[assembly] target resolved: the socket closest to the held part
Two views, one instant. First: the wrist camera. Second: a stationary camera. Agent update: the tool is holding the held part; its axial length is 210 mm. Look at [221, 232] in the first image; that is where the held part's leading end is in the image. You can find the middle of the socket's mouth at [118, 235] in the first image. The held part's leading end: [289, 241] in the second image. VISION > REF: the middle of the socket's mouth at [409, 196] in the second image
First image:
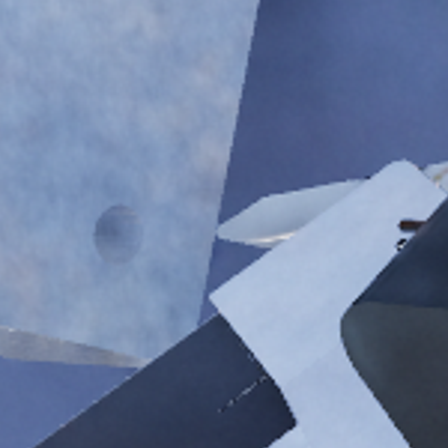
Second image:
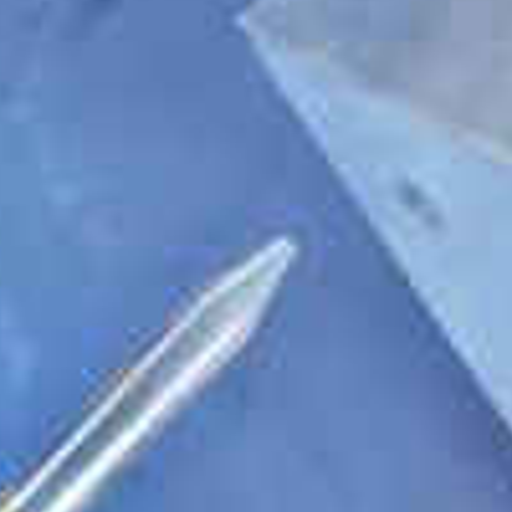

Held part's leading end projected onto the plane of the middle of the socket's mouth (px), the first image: [175, 231]
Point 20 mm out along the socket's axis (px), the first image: [239, 236]
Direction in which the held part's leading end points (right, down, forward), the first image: [-0.83, 0.12, 0.55]
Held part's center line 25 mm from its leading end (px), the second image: [81, 457]
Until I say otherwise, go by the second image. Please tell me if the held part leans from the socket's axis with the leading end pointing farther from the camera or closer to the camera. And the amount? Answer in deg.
Closer, 6°
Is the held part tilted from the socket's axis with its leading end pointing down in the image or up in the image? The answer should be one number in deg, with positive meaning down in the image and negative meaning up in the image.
-4
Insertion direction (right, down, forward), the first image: [-0.80, 0.01, 0.60]
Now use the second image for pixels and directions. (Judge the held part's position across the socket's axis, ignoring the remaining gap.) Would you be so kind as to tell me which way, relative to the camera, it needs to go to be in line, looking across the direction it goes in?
Toward the camera
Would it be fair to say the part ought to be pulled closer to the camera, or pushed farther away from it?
pulled
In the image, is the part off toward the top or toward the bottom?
Top
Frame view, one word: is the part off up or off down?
up
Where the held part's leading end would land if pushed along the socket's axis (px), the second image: [361, 176]
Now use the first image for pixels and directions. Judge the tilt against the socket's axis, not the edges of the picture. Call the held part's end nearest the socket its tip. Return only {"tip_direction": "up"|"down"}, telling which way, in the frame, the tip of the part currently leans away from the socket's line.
{"tip_direction": "down"}
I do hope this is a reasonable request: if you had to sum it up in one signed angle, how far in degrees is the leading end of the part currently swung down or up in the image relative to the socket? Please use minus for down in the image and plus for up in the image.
-7°
